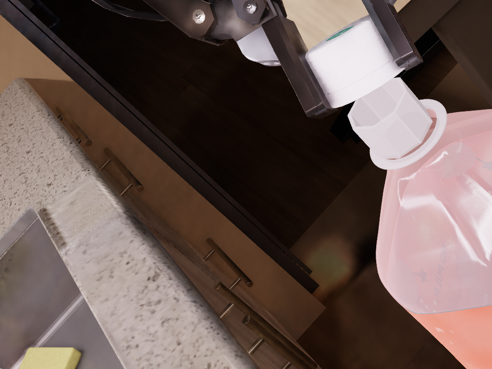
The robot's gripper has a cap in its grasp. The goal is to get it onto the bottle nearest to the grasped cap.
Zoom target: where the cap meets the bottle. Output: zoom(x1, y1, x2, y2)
zoom(320, 10, 460, 150)
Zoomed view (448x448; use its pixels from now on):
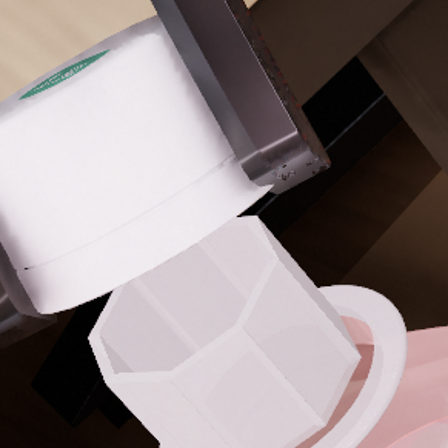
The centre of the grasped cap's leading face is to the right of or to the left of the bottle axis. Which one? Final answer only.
Right
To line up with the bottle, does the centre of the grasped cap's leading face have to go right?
No
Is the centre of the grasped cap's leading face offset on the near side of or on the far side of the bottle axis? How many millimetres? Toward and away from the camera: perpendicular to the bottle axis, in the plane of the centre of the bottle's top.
0 mm
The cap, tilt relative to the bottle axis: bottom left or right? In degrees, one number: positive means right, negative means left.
-11
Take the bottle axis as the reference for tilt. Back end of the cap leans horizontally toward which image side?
Right
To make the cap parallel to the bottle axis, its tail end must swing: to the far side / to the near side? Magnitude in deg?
22 degrees to the near side
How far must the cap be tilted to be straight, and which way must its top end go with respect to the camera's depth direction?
22 degrees, top end toward the camera
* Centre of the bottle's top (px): (181, 299)
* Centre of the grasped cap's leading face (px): (159, 242)
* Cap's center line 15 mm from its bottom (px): (93, 127)
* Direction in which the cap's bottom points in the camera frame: [0.52, 0.83, 0.19]
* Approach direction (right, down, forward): [0.62, 0.59, 0.51]
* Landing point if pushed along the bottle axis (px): (196, 284)
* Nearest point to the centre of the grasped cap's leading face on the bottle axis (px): (144, 257)
